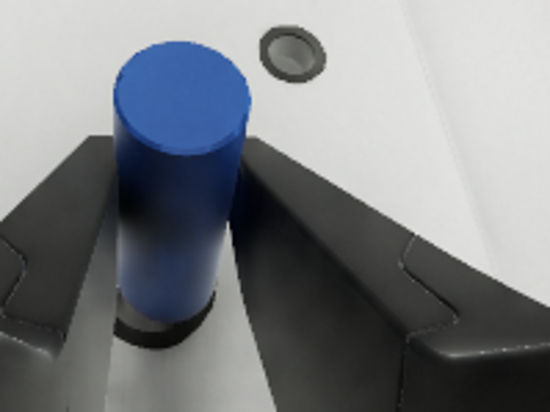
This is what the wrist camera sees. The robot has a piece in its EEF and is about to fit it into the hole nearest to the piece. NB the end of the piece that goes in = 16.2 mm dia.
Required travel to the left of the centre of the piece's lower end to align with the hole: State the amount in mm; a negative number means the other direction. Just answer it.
2
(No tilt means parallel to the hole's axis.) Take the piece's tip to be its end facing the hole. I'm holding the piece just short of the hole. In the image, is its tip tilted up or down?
Down
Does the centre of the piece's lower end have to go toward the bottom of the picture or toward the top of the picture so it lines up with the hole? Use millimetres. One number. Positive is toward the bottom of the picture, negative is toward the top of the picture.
0
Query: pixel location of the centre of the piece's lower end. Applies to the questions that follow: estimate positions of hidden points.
(165, 271)
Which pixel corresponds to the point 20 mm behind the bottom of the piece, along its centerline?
(170, 212)
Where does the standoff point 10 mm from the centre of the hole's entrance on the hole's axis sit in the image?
(152, 260)
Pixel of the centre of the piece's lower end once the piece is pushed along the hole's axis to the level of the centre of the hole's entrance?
(165, 274)
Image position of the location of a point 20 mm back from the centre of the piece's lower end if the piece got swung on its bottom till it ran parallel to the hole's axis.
(171, 240)
